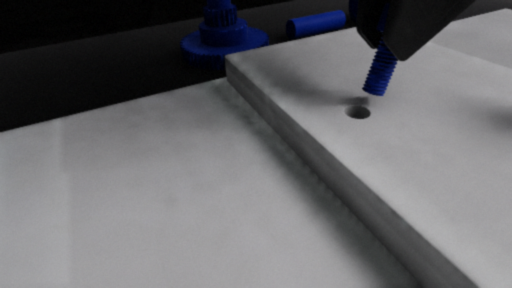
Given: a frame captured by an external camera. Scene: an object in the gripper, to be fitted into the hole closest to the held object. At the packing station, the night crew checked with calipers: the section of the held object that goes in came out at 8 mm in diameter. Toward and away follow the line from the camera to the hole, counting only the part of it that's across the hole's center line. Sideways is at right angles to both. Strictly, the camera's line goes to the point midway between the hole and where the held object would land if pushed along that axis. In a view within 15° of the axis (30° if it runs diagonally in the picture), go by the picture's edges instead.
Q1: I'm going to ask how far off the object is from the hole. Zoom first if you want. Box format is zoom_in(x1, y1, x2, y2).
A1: zoom_in(290, 30, 410, 150)
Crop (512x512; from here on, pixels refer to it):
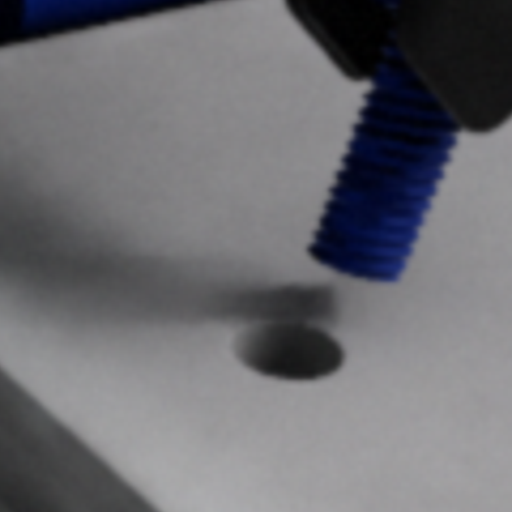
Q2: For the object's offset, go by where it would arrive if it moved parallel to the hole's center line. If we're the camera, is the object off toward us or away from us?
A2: away from us
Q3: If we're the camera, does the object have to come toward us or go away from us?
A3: toward us
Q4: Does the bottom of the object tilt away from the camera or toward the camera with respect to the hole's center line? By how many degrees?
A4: Toward, 13°
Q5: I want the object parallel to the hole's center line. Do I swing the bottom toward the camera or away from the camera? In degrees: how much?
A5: Away, 13°
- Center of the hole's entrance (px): (286, 348)
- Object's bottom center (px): (353, 265)
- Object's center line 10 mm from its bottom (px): (398, 148)
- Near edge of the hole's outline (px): (277, 376)
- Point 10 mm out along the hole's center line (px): (312, 241)
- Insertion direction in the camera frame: [0.03, 0.77, 0.64]
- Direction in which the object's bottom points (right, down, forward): [-0.16, 0.86, 0.49]
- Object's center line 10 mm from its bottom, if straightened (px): (384, 154)
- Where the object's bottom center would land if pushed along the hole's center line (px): (340, 310)
